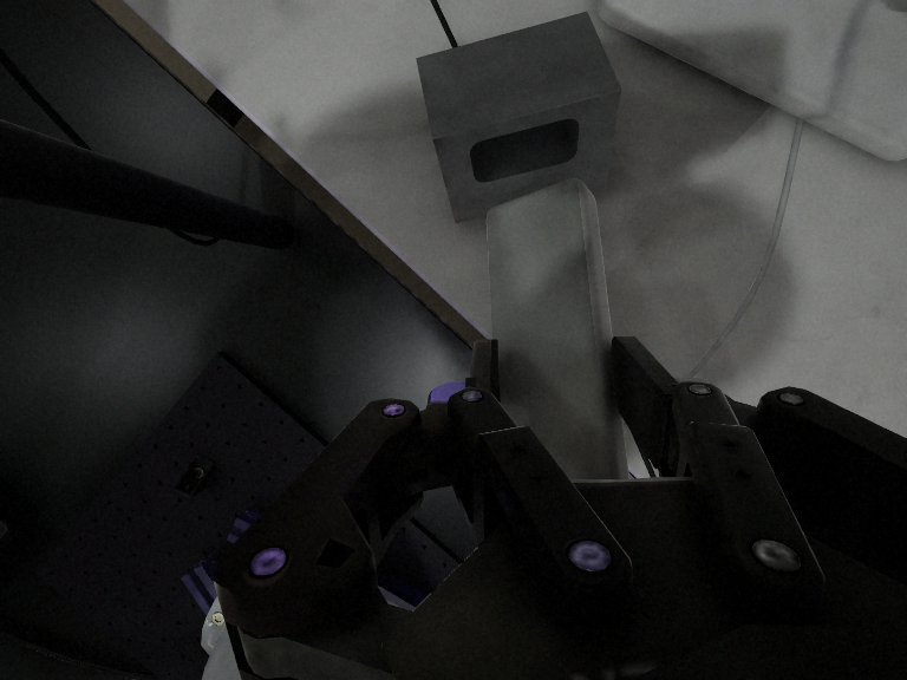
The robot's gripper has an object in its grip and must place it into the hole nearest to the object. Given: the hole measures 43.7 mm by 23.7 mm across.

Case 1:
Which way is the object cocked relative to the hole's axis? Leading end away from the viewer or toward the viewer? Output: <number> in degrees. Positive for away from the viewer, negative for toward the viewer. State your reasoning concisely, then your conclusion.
If it were straight, the object would be seen about 53° from end-on
It's seen about 59° from end-on
Its back end leans 59 - 53 = 6° away from the viewer, so its leading end points toward the viewer
Answer: -6

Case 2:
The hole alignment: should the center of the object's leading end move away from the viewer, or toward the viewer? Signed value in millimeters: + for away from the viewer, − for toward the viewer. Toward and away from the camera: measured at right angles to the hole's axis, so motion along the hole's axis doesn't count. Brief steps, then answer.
Leading end at (538, 200), hole at (524, 152)
Gap along the axis ≈ 25.1 mm
Pushed straight in, it lands at (524, 151)
Its miss has a component of 0.7 px toward the viewer
Scale that way ≈ 1.74 px/mm
Offset = 0.7 / 1.74 = 0.4 mm
Answer: 0.4

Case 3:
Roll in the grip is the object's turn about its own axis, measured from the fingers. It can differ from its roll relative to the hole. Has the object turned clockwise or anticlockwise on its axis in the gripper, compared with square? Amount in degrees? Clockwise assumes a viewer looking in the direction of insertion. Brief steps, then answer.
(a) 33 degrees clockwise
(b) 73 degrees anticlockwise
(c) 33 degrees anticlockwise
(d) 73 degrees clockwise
Across its leading end, its midline runs from (496, 215) to (585, 183)
Square in the fingers, that would run from (490, 202) to (587, 198)
So it's rolled about 33° anticlockwise
Answer: c

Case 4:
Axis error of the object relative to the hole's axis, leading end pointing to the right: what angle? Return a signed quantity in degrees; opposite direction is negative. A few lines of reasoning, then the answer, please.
Leading end at (538, 200)
50 mm back along its center line: (549, 324)
If it were straight, that would be at (573, 314)
The difference has a component of 26.5 px to the left
At about 2.93 px/mm, that's 26.5 / 2.93 = 9.0 mm
Its back end leans asin(9.0 / 50) = 10° that way, so its leading end points to the right
Answer: 10

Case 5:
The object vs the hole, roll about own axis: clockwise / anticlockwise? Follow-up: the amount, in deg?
anticlockwise, 26 degrees

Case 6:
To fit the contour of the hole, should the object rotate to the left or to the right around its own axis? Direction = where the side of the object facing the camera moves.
right

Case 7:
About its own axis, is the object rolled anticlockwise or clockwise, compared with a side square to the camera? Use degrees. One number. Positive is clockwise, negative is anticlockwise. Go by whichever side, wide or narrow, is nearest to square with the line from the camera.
-23

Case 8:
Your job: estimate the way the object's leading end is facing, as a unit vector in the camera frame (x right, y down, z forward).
[-0.03, -0.96, 0.28]
